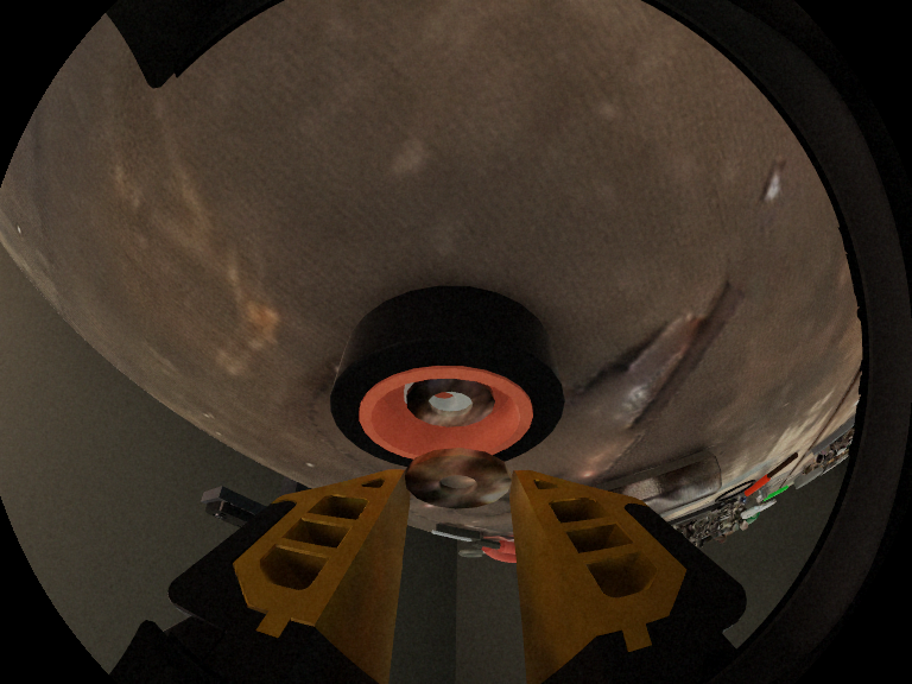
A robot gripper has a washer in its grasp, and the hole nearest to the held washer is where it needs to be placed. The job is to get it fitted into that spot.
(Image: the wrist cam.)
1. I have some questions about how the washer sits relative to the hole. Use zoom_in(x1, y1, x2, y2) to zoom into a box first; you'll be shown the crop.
zoom_in(250, 330, 540, 620)
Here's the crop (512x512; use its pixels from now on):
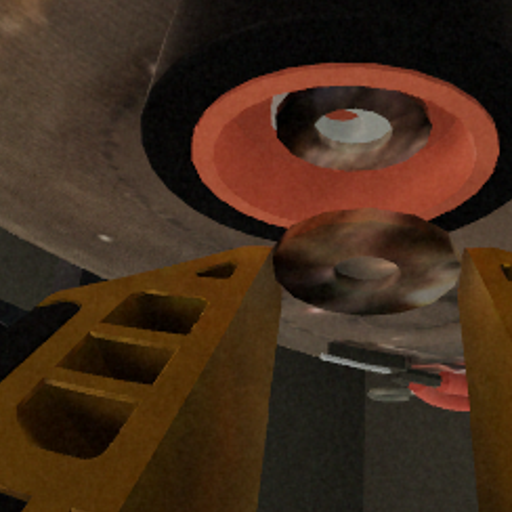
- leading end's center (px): [366, 262]
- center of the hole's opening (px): [342, 169]
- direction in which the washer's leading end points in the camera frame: [0.01, -0.56, 0.83]
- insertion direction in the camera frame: [0.01, -0.70, 0.71]
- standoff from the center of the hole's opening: 1.41 cm
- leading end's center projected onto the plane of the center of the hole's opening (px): [367, 188]
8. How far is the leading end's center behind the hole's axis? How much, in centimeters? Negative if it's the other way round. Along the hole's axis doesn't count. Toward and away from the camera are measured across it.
0.61
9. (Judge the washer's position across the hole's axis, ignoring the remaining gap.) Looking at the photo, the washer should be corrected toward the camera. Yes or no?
Yes
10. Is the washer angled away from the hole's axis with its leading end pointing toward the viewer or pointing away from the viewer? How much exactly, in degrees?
11° away
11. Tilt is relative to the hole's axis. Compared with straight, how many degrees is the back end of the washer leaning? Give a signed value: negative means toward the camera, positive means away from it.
-11°
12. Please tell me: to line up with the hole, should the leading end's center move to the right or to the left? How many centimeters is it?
0.42 cm left
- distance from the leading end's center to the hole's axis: 0.74 cm
